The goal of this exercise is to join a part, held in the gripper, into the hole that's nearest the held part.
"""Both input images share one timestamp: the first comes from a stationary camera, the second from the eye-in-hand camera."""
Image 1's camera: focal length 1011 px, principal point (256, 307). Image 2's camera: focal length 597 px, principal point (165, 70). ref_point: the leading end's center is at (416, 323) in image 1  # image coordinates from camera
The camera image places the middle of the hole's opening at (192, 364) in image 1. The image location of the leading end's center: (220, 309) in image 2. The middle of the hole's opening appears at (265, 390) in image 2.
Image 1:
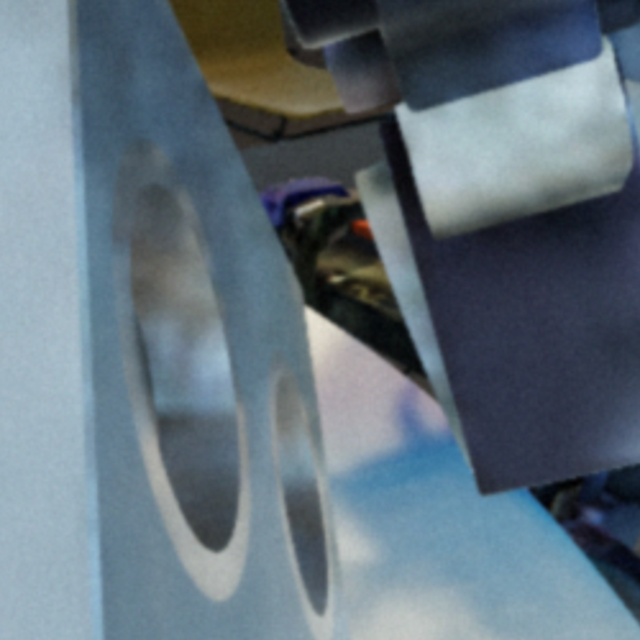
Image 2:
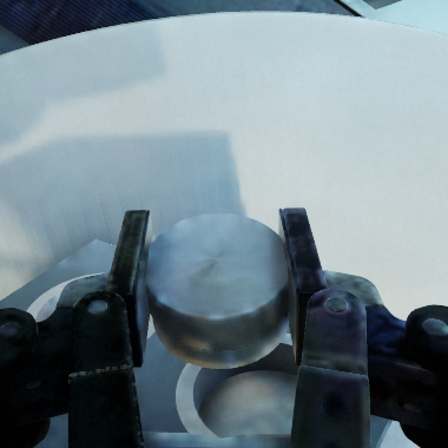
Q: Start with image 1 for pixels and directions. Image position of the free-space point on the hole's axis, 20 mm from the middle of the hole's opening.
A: (371, 332)
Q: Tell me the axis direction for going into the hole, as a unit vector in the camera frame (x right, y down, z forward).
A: [-0.97, 0.19, 0.16]
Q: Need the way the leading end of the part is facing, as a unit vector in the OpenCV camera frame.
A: [-0.91, 0.37, 0.19]
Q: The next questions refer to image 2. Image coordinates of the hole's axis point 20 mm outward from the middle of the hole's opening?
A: (261, 328)
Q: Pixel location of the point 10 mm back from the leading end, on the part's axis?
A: (217, 281)
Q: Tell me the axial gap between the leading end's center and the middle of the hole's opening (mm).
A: 25 mm
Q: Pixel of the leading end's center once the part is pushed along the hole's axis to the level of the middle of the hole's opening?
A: (227, 385)
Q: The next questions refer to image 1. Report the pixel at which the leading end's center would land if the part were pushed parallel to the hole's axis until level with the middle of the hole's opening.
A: (213, 360)
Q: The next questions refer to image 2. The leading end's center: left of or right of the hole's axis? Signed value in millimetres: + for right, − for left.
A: -11
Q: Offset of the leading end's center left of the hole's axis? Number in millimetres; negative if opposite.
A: 11
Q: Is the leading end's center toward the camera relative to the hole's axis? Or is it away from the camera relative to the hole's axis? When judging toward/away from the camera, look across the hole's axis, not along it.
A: away
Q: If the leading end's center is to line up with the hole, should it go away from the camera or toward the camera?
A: toward
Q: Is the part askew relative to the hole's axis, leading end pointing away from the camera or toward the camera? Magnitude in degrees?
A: away, 11°
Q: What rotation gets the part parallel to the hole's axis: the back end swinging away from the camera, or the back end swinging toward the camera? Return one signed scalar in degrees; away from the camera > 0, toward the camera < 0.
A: 11
